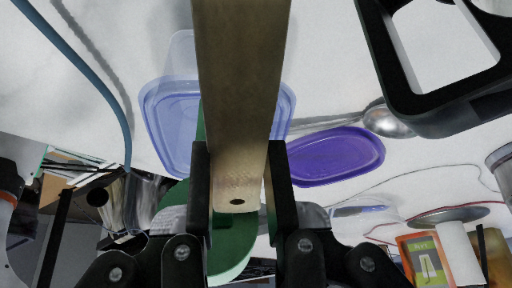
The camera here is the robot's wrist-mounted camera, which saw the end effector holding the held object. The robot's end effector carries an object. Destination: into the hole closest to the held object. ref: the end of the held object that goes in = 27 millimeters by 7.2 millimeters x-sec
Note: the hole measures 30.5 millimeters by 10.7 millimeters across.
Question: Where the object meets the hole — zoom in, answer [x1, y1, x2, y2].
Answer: [140, 40, 330, 230]
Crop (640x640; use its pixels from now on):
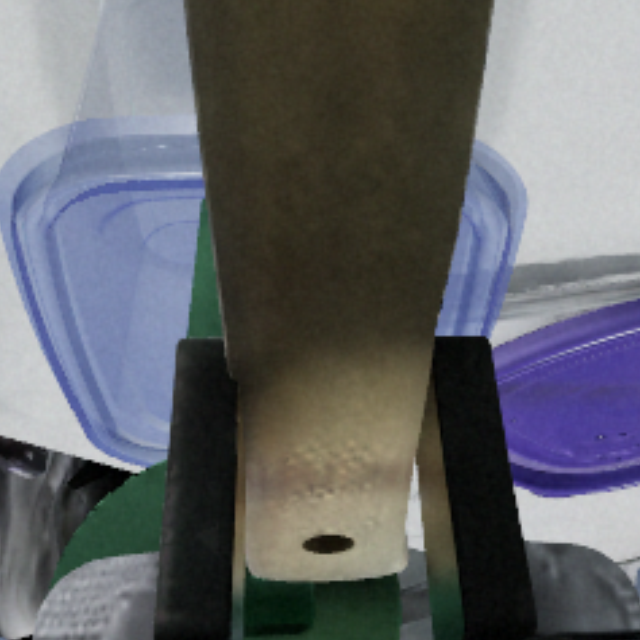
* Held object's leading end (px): (328, 565)
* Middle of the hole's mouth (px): (225, 606)
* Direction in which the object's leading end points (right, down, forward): [-0.06, 0.53, 0.85]
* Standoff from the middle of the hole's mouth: 0.0026 m
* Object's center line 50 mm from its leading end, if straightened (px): (335, 448)
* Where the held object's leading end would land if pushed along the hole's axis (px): (328, 569)

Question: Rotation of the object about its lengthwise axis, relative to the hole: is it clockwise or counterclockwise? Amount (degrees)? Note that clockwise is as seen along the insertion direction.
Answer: 0°

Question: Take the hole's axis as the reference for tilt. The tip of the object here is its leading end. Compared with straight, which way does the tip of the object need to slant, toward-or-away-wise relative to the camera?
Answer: Away from the camera

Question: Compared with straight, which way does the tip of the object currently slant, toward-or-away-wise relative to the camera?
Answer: Toward the camera

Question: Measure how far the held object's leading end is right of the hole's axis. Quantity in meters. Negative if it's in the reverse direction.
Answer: 0.0182

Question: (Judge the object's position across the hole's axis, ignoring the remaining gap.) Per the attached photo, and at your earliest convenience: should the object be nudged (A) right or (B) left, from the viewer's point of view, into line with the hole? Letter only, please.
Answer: B

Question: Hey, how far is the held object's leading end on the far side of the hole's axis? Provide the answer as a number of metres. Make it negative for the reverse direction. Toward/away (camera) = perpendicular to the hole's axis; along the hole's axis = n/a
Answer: 0.0042

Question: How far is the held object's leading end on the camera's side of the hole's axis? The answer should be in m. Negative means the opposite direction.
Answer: -0.0042
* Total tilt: 3°
